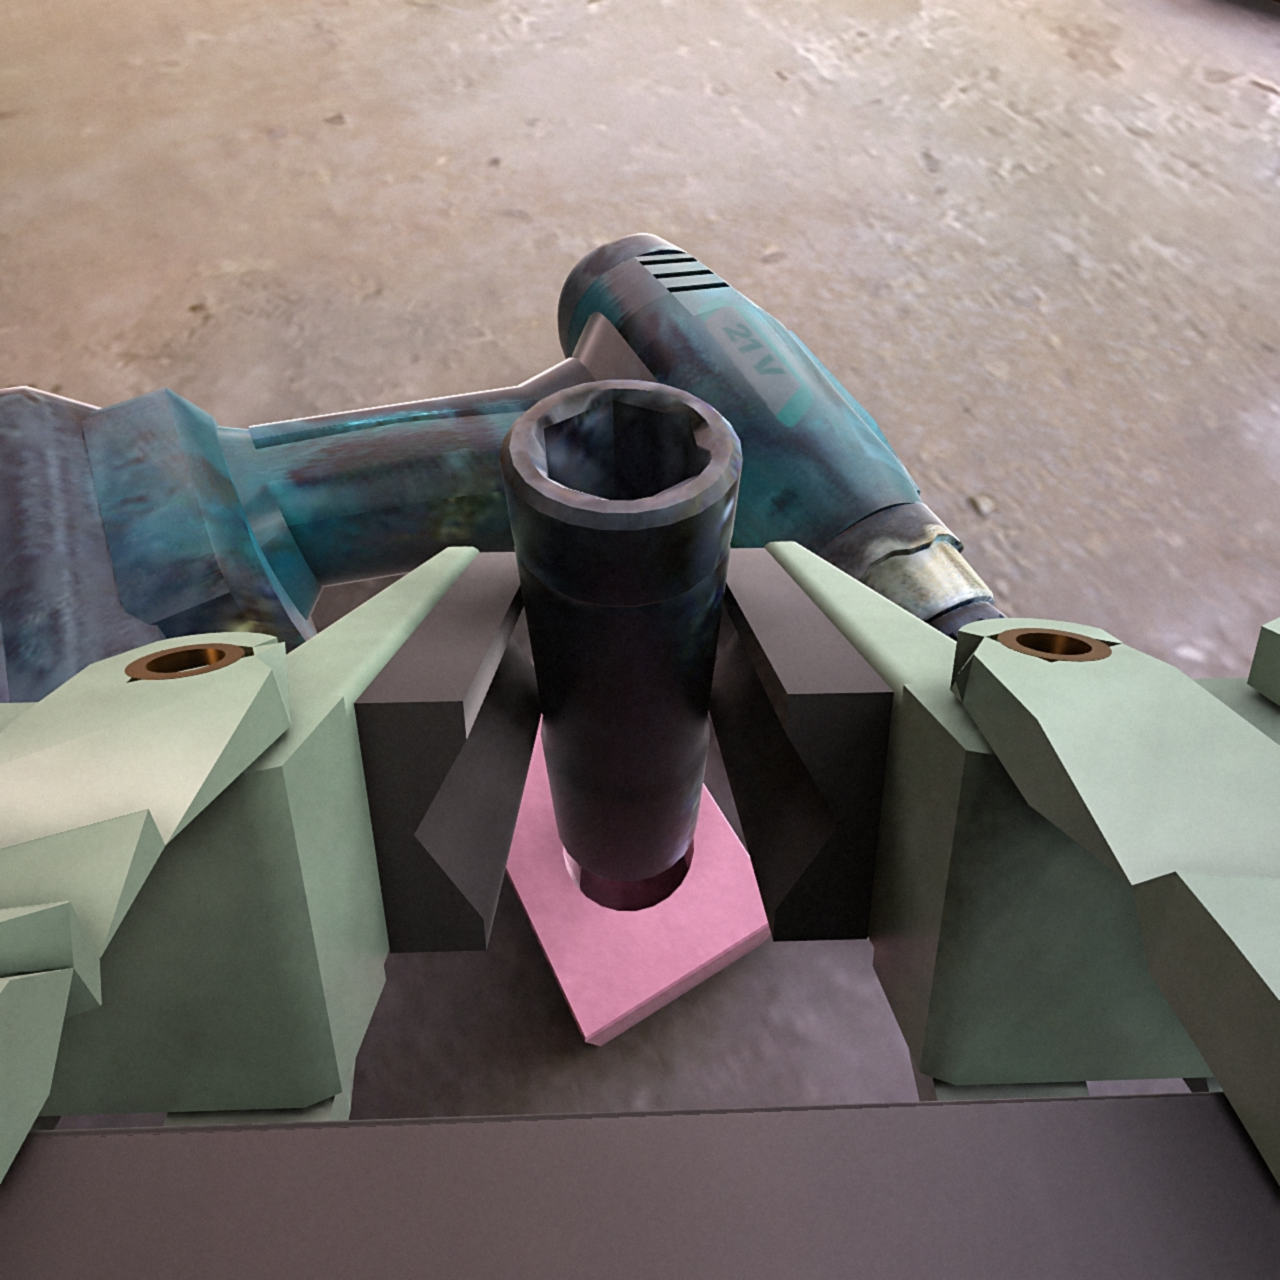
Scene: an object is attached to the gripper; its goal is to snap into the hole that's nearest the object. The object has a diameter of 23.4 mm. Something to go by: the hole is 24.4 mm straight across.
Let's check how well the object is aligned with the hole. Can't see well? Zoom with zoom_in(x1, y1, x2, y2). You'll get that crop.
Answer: zoom_in(280, 400, 960, 1080)
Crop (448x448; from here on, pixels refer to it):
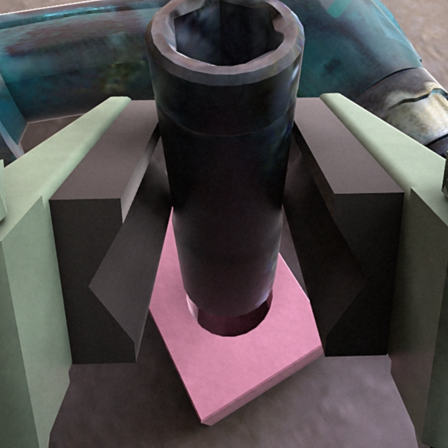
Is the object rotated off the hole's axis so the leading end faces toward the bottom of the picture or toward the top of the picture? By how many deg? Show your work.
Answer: Leading end at (228, 274)
50 mm back along its center line: (226, 144)
If it were straight, that would be at (215, 188)
The difference has a component of 45.6 px toward the top of the picture
At about 5.12 px/mm, that's 45.6 / 5.12 = 8.9 mm
Its top leans asin(8.9 / 50) = 10° that way, so its leading end points toward the bottom of the picture
Answer: down, 10°
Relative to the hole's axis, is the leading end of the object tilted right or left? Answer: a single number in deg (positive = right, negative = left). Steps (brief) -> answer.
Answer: Leading end at (228, 274)
50 mm back along its center line: (226, 144)
If it were straight, that would be at (215, 188)
The difference has a component of 10.1 px right
At about 5.83 px/mm, that's 10.1 / 5.83 = 1.7 mm
Its top leans asin(1.7 / 50) = 2° that way, so its leading end points left
Answer: -2
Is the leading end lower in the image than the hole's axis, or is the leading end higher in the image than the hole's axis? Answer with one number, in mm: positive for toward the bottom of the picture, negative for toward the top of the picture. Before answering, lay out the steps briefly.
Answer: Leading end at (228, 274), hole at (229, 291)
Gap along the axis ≈ 16.6 mm
Pushed straight in, it lands at (231, 291)
Its miss has a component of 0.3 px toward the top of the picture
Scale that way ≈ 3.54 px/mm
Offset = 0.3 / 3.54 = 0.1 mm
Answer: -0.1
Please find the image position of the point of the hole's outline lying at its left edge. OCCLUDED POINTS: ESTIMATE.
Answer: (186, 291)
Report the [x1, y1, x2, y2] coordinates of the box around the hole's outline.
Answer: [186, 250, 272, 336]
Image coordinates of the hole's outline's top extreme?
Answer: (229, 250)
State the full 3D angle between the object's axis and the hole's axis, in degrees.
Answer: 10°
